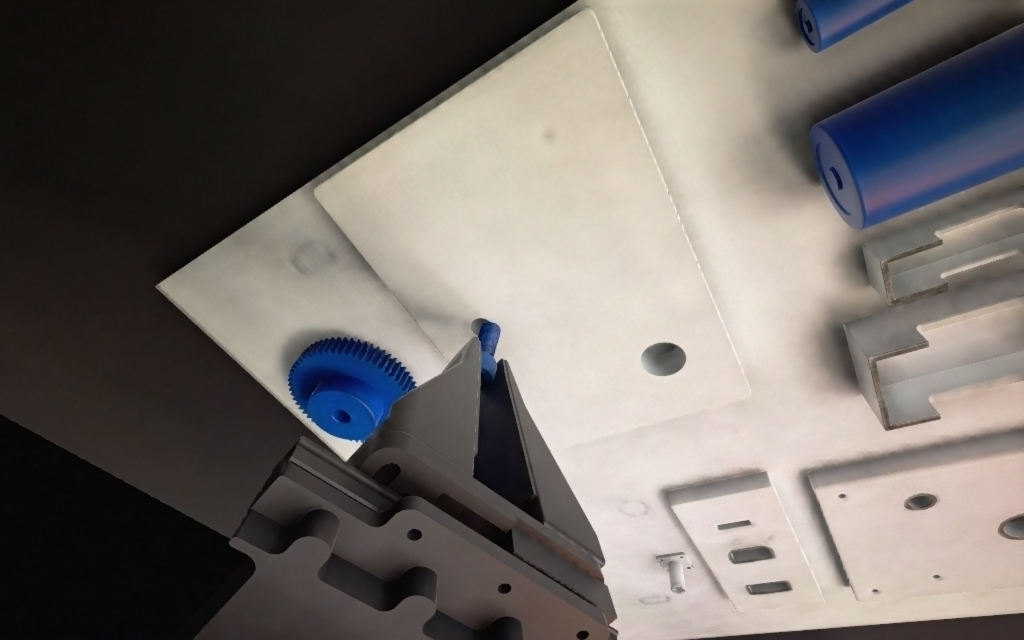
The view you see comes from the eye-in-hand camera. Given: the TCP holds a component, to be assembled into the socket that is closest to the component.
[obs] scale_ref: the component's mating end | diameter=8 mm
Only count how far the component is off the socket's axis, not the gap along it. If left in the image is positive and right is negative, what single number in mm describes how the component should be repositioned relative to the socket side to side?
+3.6 mm

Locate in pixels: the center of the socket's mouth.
x=482, y=327

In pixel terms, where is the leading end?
x=490, y=329

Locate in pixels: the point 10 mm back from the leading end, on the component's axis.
x=485, y=345

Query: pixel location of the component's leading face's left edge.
x=481, y=326

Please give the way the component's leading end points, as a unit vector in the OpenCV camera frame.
[0.16, -0.59, 0.79]

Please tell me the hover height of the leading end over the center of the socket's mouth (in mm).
0.2 mm

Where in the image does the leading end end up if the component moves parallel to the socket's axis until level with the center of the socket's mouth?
x=490, y=329

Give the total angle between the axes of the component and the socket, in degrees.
1°
